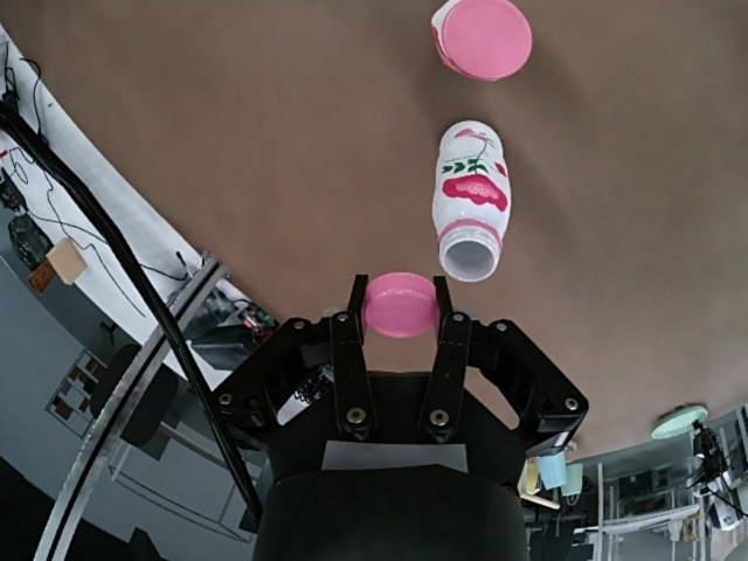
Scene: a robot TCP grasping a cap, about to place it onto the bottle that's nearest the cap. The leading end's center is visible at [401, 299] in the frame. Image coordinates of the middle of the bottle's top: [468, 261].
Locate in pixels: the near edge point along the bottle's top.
[474, 238]

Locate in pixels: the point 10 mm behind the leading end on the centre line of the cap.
[400, 313]

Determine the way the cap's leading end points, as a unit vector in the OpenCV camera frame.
[0.06, -0.70, 0.71]

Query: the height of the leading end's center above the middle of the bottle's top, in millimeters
36 mm

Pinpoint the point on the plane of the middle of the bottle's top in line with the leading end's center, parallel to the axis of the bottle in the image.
[412, 258]

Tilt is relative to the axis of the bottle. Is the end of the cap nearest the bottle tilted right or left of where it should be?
left

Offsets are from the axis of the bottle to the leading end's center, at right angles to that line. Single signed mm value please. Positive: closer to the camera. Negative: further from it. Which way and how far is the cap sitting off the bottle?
-5

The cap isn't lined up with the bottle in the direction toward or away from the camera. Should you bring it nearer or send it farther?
Nearer
